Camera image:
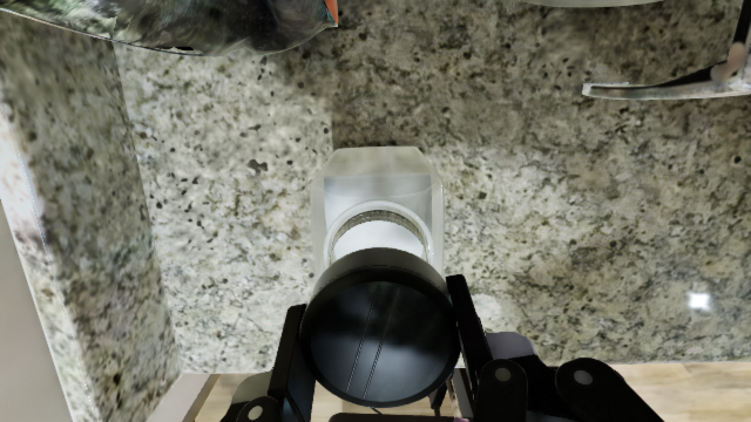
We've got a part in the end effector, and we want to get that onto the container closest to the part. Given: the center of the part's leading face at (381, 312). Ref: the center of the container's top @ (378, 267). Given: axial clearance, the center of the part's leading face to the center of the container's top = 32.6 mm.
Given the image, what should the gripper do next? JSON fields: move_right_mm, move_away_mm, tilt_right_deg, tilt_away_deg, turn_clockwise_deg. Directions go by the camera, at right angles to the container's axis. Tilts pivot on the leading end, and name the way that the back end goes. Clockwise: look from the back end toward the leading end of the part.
{"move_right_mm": -0.7, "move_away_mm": -3.5, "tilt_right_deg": 1, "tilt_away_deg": 0, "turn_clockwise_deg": 0}
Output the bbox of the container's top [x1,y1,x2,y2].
[326, 217, 431, 313]
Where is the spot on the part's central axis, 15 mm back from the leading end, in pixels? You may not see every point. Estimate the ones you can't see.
(380, 336)
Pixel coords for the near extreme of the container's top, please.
(377, 217)
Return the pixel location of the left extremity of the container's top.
(325, 268)
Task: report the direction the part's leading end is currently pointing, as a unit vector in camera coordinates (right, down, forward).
[0.02, -0.29, 0.96]
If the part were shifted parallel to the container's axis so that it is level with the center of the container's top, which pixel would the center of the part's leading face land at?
(380, 274)
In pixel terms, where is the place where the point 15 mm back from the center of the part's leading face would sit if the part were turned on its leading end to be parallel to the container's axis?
(381, 336)
